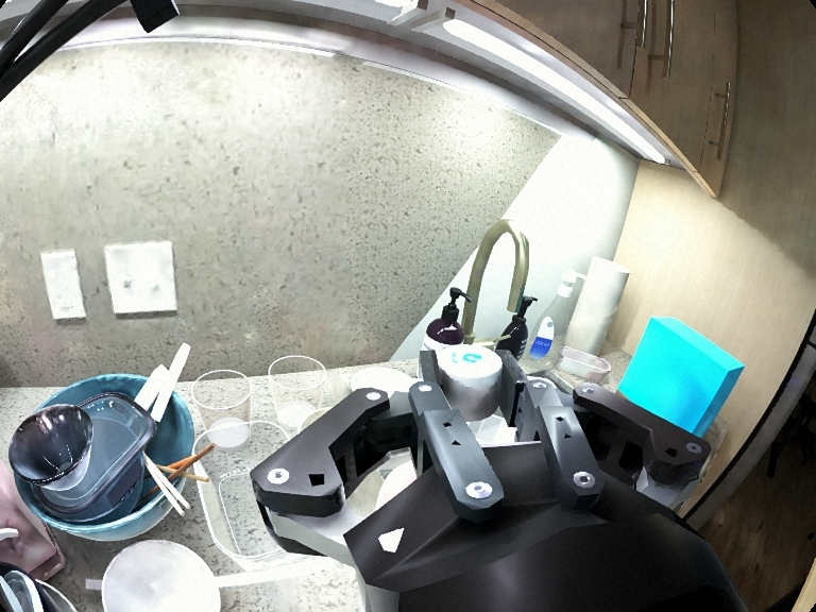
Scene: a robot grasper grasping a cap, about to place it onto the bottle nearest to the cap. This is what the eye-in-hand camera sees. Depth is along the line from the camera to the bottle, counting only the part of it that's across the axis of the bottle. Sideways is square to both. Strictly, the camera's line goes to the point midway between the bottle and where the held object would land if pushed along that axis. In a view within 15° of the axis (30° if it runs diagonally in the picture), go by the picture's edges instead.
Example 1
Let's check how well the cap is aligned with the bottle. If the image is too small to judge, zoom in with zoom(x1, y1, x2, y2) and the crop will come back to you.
zoom(330, 310, 530, 510)
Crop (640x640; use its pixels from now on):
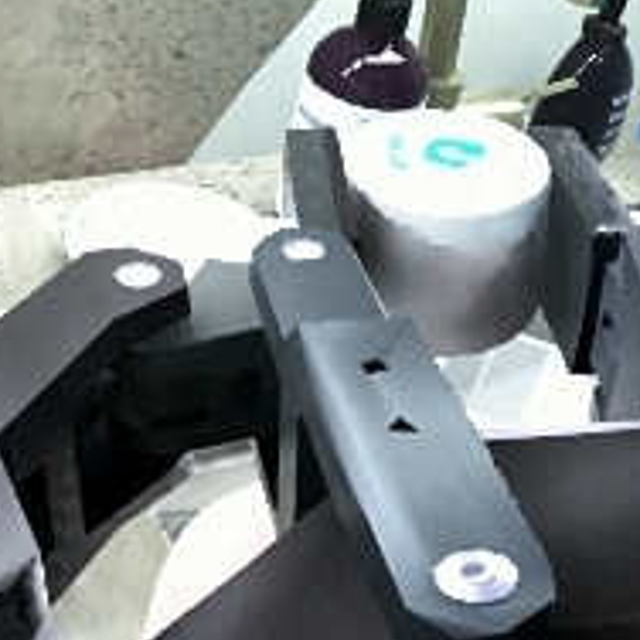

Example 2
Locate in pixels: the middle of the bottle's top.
(513, 382)

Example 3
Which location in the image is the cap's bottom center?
(431, 290)

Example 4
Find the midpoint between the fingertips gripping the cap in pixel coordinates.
(426, 188)

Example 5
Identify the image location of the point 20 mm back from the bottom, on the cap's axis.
(445, 177)

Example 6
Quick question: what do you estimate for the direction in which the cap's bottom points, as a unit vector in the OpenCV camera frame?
[-0.02, 0.93, 0.36]

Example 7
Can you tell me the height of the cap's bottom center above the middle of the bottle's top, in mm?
14.2 mm

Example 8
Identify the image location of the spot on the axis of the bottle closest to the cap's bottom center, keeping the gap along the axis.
(542, 315)

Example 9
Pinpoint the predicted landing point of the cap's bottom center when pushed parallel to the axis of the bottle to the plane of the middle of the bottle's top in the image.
(407, 359)

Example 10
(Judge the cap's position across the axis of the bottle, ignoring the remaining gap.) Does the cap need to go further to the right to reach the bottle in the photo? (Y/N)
Y

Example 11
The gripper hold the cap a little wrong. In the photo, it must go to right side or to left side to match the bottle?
Right side

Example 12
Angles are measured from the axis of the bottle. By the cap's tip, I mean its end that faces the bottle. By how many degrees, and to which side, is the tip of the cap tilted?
9° to the right

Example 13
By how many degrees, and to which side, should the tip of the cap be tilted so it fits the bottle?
9° to the left
